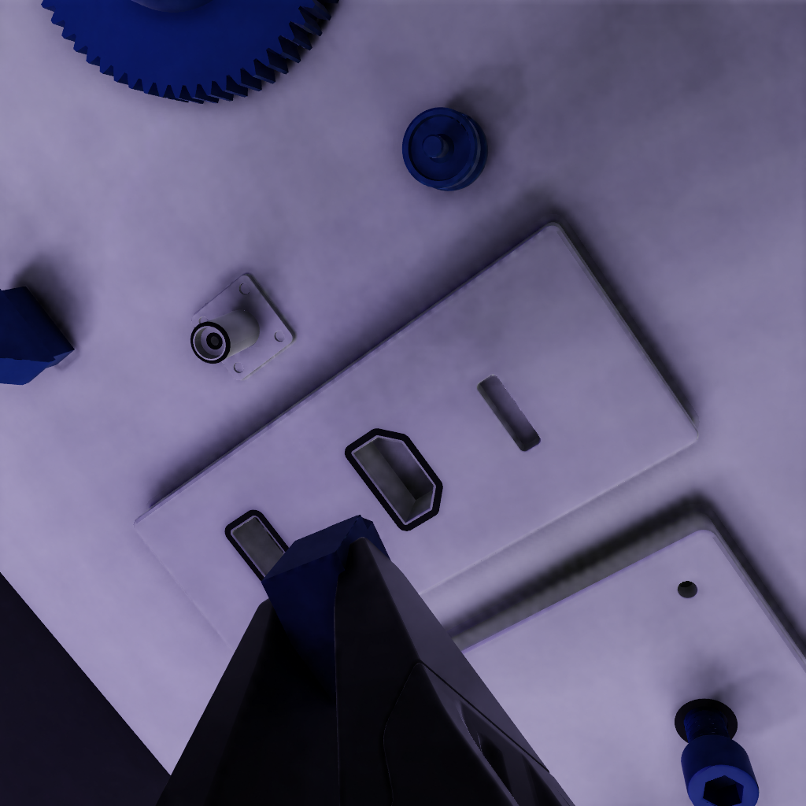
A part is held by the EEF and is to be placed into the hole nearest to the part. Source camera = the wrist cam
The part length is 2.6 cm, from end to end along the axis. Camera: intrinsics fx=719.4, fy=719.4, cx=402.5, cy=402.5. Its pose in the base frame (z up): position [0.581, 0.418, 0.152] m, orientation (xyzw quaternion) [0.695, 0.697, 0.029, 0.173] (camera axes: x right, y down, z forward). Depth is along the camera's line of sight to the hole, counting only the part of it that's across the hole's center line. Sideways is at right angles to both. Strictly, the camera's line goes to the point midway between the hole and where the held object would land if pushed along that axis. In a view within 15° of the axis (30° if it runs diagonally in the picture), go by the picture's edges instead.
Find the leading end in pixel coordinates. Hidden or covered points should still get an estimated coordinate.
(367, 561)
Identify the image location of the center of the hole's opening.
(398, 476)
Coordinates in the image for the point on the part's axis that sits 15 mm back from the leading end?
(348, 598)
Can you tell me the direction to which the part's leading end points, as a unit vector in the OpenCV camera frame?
[0.15, -0.17, 0.97]
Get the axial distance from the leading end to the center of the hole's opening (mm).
27.0
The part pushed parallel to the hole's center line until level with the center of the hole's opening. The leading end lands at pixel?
(398, 498)
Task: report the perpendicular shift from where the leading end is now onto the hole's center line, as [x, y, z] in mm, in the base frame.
[-5.1, 0.0, 0.0]
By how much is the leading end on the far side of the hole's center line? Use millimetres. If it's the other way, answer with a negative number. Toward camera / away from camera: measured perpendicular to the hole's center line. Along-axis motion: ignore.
4.5
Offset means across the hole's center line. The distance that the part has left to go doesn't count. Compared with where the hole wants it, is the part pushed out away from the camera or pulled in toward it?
Pushed out
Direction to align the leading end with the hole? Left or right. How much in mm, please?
2.3 mm left
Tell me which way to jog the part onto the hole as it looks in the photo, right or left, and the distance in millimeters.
Left, 2.3 millimeters
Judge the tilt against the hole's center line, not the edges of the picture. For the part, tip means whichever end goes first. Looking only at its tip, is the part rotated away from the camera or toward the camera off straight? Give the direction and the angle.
Away from the camera, 7°
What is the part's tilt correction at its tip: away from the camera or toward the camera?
The tip needs 7° toward the camera.
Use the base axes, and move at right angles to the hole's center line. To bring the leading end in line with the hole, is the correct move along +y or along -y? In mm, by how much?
0.0 mm
